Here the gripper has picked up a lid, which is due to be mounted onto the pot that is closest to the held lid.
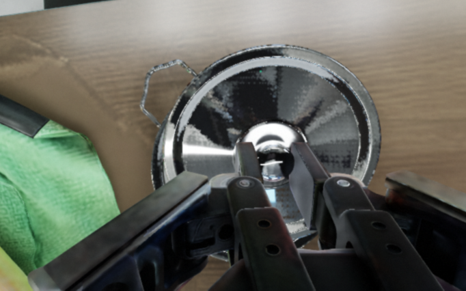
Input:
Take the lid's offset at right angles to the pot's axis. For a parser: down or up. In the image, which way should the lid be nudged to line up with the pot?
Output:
down
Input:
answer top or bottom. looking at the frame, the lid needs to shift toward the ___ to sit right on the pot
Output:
bottom
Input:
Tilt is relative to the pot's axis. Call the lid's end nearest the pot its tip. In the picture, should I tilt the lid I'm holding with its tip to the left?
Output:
No
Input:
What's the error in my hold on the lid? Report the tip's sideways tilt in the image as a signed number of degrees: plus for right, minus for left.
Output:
-6°
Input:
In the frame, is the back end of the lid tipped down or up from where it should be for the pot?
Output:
down
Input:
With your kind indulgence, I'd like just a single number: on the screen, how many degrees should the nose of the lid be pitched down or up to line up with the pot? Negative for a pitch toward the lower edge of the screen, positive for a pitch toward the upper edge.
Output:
-20°
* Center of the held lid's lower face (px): (270, 152)
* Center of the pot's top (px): (244, 169)
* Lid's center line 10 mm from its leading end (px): (273, 162)
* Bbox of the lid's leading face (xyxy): [163, 44, 379, 239]
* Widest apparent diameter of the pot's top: 195 px
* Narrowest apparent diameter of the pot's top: 189 px
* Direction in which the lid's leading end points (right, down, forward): [0.01, -0.36, 0.93]
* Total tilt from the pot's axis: 21°
